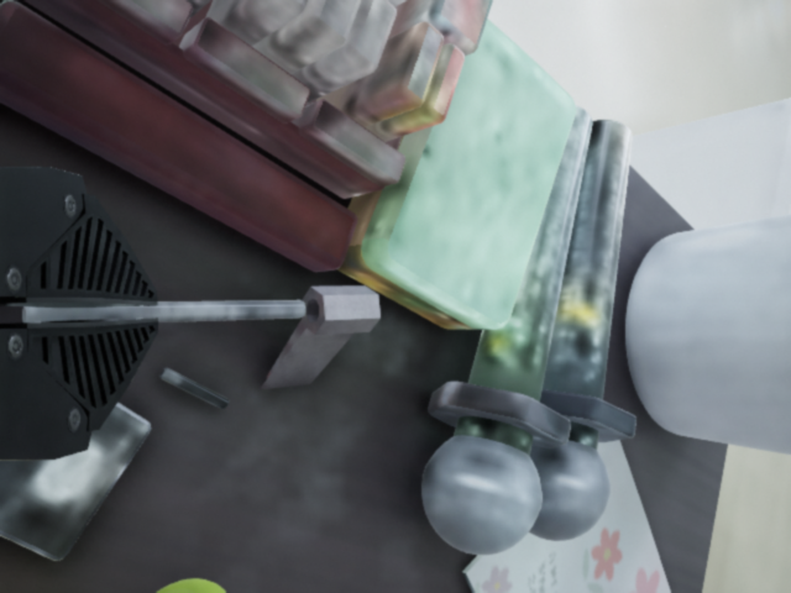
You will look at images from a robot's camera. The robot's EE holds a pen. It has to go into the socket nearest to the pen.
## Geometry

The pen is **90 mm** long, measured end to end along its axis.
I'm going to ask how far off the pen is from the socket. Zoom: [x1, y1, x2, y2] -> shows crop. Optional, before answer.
[220, 250, 370, 400]
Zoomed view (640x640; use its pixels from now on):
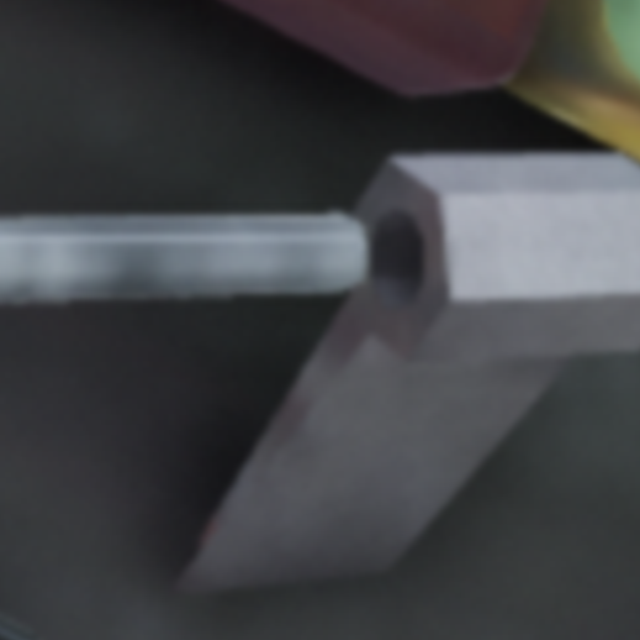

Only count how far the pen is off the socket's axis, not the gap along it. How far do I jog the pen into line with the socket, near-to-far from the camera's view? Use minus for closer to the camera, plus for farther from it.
+3.1 mm

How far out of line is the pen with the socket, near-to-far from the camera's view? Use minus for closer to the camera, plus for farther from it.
-3.1 mm

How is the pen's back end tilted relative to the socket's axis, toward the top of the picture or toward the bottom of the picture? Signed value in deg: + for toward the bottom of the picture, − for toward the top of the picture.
0

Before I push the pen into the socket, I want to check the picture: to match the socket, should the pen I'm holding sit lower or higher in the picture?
lower

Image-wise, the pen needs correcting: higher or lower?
Lower

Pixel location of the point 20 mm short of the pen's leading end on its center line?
(136, 257)

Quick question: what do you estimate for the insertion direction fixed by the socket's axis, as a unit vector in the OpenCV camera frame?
[0.78, -0.02, 0.63]

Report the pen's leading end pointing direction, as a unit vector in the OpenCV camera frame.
[0.77, -0.01, 0.64]

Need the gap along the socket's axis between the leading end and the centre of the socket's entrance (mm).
6.5

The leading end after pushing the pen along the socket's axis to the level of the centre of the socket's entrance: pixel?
(416, 250)

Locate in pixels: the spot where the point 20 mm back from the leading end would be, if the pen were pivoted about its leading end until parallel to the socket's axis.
(135, 258)
